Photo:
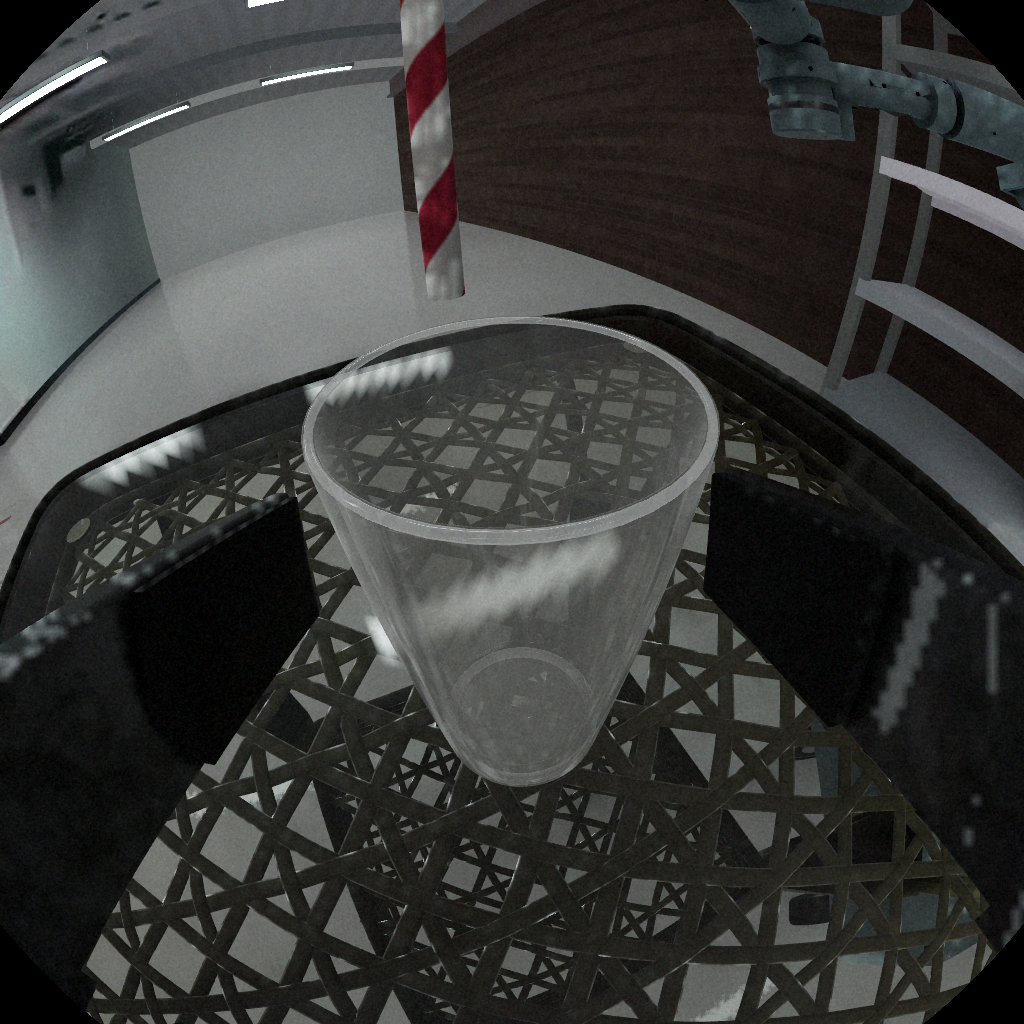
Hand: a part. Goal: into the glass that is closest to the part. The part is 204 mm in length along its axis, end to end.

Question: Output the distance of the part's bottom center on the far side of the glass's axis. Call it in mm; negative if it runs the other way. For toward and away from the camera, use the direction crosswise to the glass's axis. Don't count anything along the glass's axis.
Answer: 24
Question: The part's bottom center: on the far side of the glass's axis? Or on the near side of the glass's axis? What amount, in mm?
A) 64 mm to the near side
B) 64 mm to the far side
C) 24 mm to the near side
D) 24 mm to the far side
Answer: D
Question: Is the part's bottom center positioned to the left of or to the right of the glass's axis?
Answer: left
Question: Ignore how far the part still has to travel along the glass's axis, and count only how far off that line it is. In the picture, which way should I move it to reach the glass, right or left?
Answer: right
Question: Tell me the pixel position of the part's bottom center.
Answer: (446, 295)
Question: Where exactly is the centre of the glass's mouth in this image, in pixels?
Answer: (508, 383)
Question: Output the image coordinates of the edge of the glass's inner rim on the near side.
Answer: (537, 524)
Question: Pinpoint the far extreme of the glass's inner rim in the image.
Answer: (495, 318)
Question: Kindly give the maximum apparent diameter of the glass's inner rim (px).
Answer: 392 px
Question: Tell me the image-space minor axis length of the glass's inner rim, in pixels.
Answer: 207 px
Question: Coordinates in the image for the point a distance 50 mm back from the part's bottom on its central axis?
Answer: (422, 20)
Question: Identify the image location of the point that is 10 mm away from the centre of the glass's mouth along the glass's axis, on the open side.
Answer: (505, 315)
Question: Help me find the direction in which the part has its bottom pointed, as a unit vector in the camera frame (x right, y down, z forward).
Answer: [0.04, 0.71, 0.70]
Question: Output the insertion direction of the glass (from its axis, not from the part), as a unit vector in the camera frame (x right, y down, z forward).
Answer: [0.03, 0.72, 0.69]
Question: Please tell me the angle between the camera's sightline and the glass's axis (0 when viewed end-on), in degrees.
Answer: 62 deg
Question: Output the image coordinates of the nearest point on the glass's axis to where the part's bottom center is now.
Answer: (506, 340)
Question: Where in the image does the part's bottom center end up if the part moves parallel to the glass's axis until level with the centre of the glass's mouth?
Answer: (449, 328)
